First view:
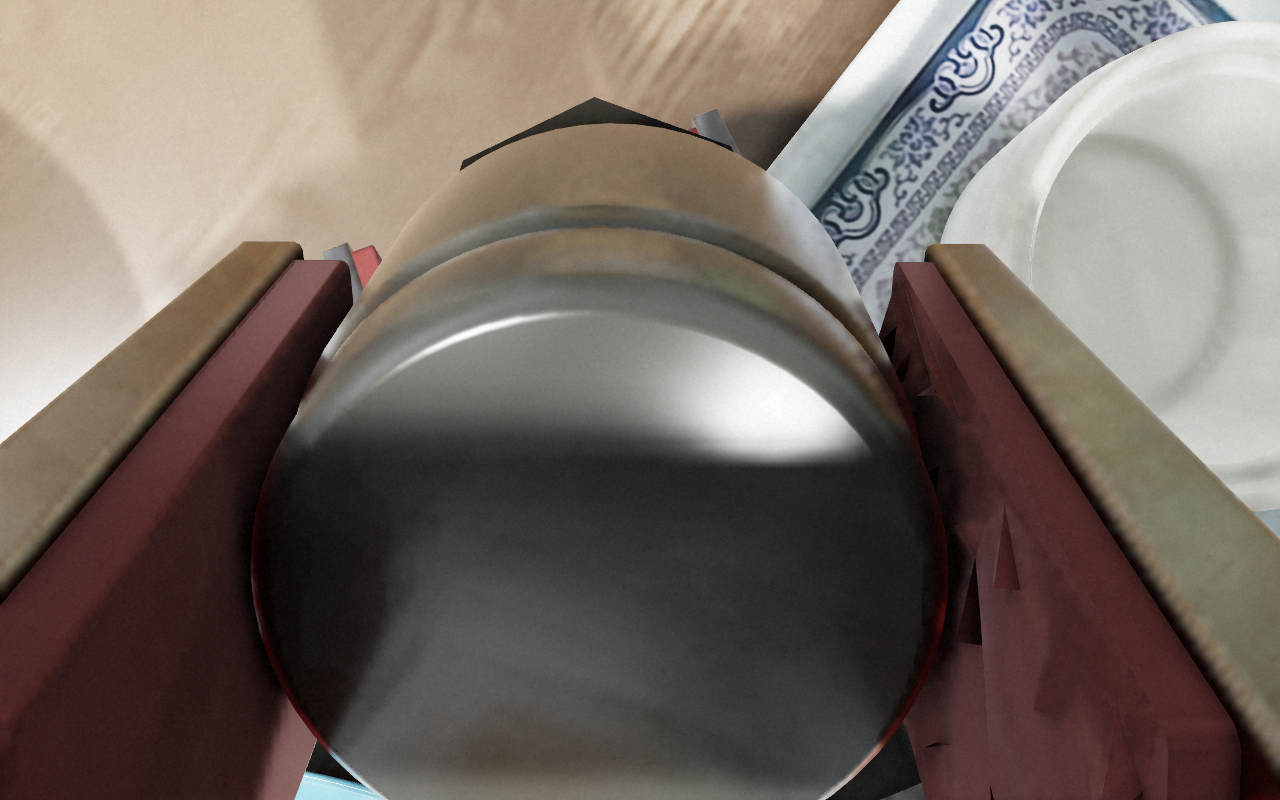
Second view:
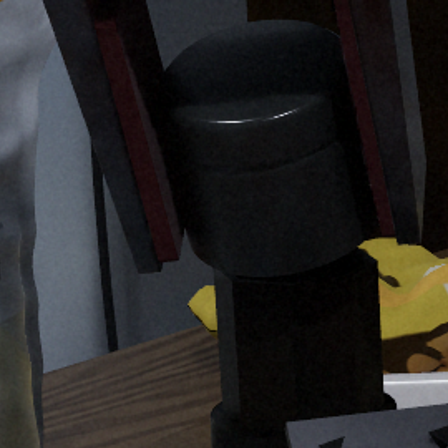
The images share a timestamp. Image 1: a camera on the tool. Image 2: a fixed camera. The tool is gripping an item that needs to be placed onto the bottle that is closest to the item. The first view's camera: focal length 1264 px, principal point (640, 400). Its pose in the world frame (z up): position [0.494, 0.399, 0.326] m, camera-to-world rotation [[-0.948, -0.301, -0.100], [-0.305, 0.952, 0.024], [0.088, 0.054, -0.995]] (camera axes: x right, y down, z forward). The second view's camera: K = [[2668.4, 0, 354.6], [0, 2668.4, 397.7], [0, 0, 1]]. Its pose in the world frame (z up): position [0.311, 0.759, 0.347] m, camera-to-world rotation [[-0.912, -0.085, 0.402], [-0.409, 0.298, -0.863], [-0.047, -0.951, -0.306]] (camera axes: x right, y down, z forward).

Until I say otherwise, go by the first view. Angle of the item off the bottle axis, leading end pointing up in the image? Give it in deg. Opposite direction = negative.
21

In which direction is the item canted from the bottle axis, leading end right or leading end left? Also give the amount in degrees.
right, 5 degrees

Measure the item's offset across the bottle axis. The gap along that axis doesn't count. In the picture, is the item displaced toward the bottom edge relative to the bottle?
Yes

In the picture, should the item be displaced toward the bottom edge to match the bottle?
No
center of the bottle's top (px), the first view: (607, 286)
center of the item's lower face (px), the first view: (615, 375)
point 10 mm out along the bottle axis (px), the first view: (617, 280)
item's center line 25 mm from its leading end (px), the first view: (599, 594)
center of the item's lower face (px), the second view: (286, 216)
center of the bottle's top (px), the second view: (295, 262)
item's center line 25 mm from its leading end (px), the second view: (255, 79)
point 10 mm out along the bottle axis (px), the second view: (291, 201)
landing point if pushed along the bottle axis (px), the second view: (289, 272)
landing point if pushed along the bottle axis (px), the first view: (606, 371)
